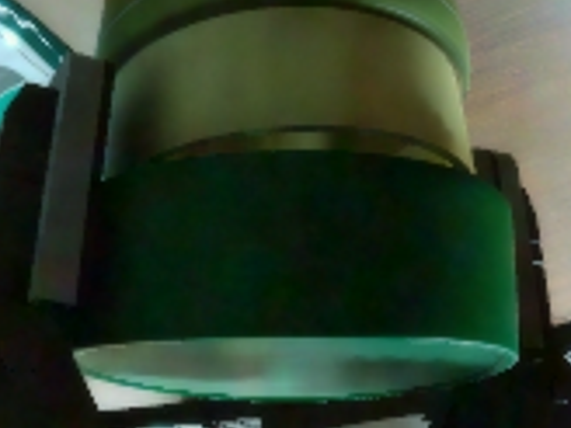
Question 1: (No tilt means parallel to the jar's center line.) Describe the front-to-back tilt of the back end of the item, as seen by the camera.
Leaning away from the camera

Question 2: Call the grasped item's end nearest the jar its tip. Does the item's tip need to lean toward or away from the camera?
It needs to lean away from the camera.

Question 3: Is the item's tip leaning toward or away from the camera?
It's leaning toward the camera.

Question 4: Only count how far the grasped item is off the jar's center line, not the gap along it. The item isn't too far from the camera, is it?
No, it isn't.

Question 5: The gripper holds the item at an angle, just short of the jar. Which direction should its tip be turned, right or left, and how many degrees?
Left, 3 degrees

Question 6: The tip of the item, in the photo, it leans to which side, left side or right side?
right
